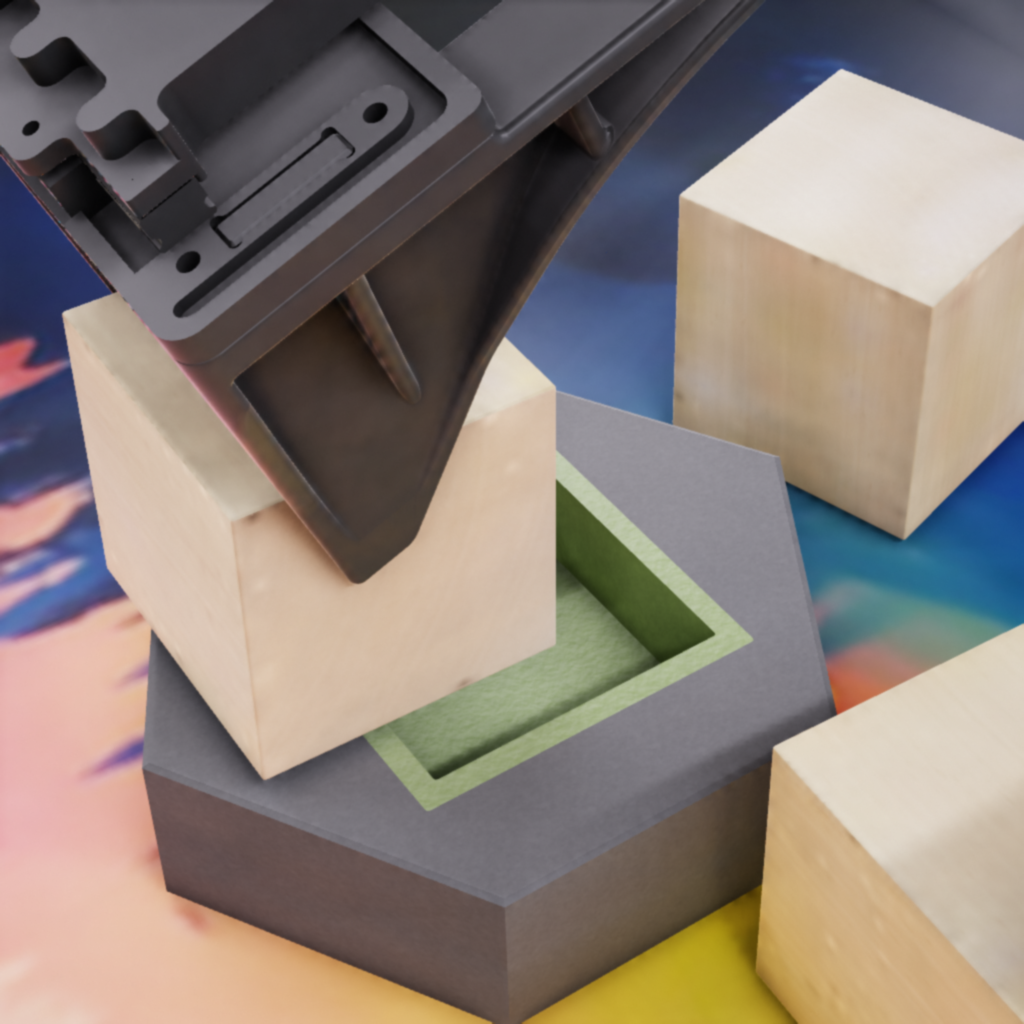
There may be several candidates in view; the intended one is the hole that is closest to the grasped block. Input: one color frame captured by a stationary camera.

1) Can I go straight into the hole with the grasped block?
No. Move the grasped block 27.0 mm right and 0.6 mm to the far side. Then slide it straight in.
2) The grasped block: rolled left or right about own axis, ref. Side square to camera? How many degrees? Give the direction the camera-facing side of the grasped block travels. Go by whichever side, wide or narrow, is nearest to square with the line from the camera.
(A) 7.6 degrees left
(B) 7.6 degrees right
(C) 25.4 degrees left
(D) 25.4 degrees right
D
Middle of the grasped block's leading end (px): (327, 606)
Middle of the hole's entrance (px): (480, 600)
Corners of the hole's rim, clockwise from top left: (253, 567), (520, 444), (716, 634), (435, 780)
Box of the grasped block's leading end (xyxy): [106, 453, 557, 782]
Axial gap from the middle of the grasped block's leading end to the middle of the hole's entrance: 2.3 mm
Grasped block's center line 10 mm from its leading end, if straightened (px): (322, 565)
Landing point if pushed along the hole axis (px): (328, 615)
